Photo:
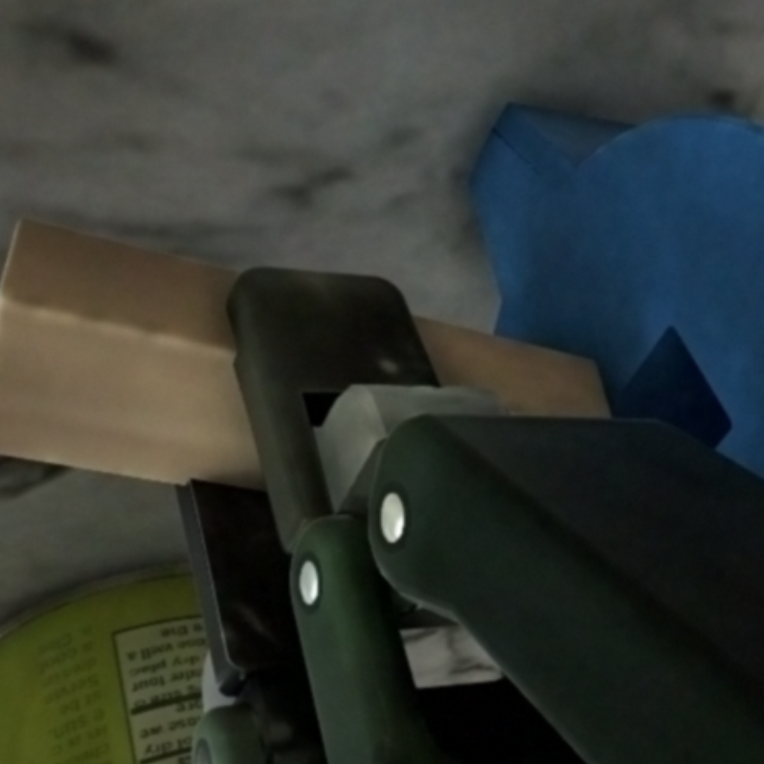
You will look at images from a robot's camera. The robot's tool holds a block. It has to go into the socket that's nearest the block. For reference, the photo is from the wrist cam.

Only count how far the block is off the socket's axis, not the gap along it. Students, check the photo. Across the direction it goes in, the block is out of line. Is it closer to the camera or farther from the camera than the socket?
Farther
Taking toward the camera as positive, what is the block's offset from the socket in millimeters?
-14.6 mm
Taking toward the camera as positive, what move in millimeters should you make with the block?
14.6 mm
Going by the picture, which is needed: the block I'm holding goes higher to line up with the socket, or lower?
higher
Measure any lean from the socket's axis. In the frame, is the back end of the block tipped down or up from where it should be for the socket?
up
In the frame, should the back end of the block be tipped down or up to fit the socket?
down
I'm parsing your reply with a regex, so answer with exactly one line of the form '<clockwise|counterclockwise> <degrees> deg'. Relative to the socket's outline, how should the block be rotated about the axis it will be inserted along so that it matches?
clockwise 2 deg
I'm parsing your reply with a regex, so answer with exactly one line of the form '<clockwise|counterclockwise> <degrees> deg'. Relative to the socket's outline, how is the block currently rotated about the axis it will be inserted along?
counterclockwise 2 deg
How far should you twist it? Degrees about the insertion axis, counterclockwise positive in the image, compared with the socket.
-2
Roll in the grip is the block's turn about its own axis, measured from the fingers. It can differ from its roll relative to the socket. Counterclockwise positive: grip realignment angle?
-2°
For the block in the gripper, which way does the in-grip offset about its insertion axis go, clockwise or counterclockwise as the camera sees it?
counterclockwise
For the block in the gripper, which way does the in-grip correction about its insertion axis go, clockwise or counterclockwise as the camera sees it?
clockwise
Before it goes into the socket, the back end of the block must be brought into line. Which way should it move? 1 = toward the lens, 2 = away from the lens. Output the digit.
1
